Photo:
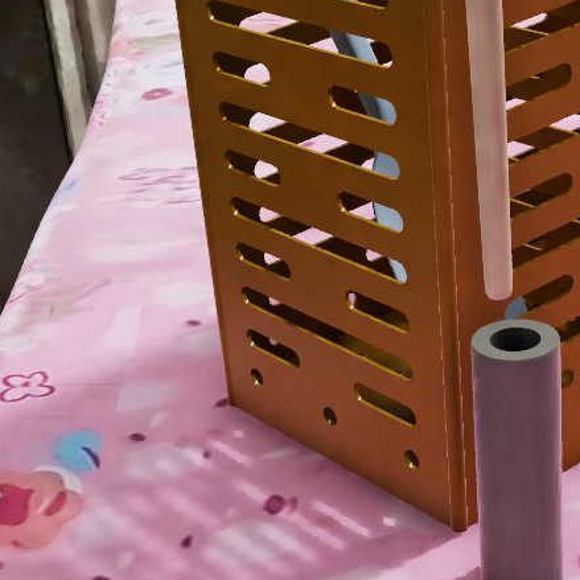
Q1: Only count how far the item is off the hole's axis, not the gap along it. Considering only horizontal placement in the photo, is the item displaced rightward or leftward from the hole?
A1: It's displaced leftward.

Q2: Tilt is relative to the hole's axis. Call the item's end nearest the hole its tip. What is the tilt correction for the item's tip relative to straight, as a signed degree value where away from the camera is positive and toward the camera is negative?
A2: -4°

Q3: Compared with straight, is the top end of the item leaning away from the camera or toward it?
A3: Toward

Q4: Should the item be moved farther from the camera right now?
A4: Yes
